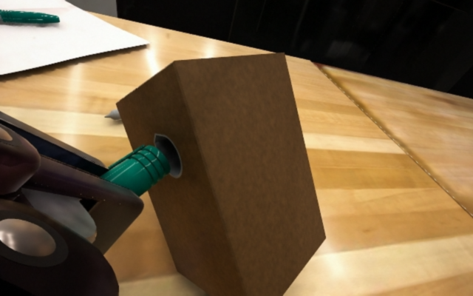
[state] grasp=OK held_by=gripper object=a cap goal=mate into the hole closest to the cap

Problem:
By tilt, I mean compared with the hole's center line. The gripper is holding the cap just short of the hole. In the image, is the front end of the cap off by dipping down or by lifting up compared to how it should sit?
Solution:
up
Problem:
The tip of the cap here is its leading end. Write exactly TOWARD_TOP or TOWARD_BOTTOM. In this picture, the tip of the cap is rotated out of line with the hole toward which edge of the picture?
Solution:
TOWARD_TOP
